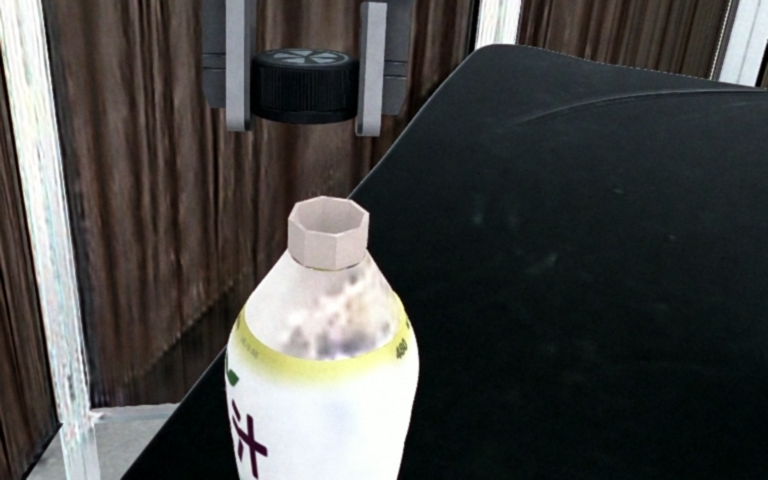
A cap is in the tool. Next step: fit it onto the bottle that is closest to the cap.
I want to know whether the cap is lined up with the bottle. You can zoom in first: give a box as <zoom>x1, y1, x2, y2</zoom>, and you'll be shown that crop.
<zoom>180, 50, 480, 350</zoom>
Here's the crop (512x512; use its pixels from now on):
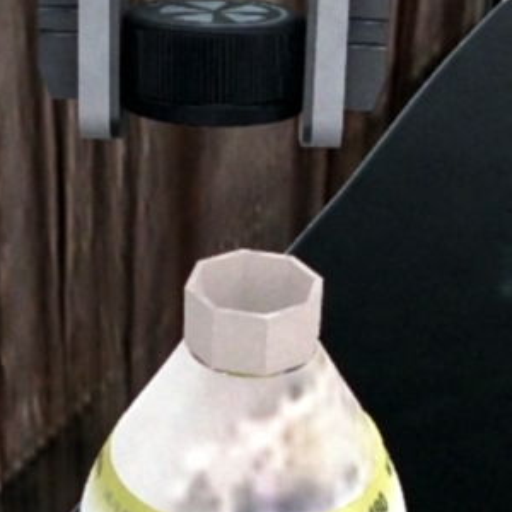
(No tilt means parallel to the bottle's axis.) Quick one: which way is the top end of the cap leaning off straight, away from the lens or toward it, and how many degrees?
Away from the lens, 9.5°
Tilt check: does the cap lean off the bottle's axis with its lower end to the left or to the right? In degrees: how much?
right, 0.5°
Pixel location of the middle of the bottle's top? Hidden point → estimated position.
(254, 282)
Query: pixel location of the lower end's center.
(214, 104)
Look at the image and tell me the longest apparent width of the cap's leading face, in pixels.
182 px
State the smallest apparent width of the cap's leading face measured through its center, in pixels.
44 px
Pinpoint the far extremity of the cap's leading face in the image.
(215, 83)
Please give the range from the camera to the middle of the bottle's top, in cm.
29.4 cm
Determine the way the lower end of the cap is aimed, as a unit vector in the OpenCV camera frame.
[-0.04, 0.93, 0.37]
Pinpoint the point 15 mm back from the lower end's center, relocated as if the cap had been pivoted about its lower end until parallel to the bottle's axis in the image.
(215, 22)
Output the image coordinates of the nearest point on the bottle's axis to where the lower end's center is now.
(261, 107)
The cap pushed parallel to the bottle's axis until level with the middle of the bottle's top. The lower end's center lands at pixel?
(210, 280)
